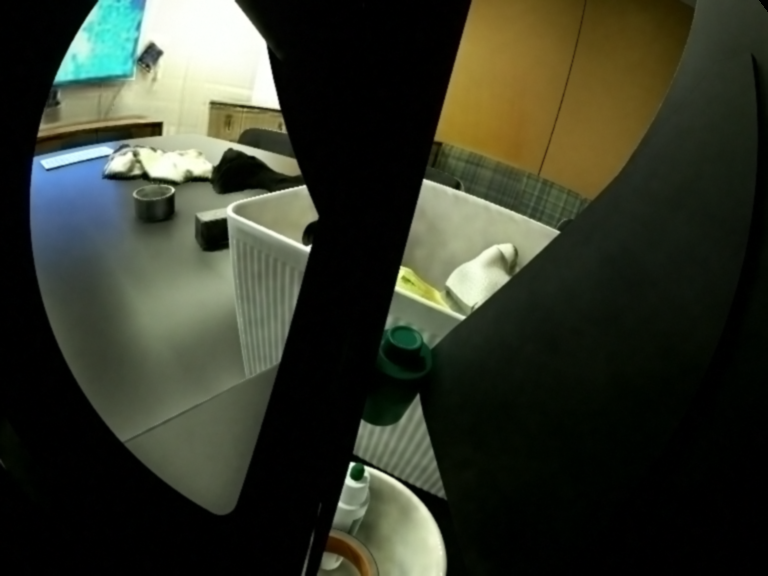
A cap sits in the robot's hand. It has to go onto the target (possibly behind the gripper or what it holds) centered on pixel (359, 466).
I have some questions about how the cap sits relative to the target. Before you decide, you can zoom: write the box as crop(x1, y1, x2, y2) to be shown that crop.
crop(260, 300, 480, 520)
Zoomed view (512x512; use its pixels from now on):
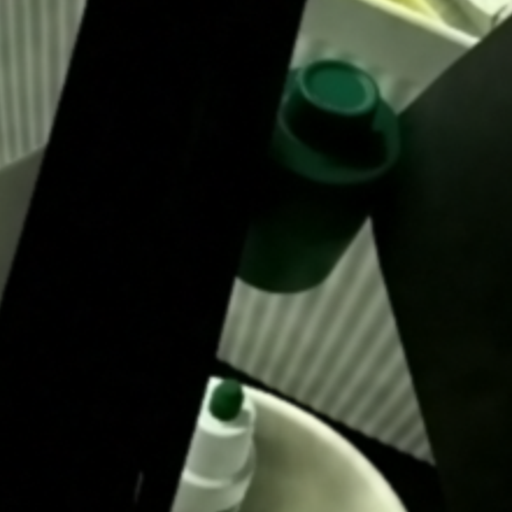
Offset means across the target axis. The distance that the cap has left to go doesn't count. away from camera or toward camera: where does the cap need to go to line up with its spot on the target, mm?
toward camera, 6 mm
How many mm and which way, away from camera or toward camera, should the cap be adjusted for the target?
6 mm toward the camera.
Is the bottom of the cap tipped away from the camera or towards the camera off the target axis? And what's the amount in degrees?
away, 3°
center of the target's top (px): (231, 386)
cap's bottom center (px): (276, 243)
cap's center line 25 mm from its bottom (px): (325, 114)
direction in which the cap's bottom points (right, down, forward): [-0.23, 0.82, 0.53]
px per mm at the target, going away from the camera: 5.3
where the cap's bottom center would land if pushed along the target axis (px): (234, 354)
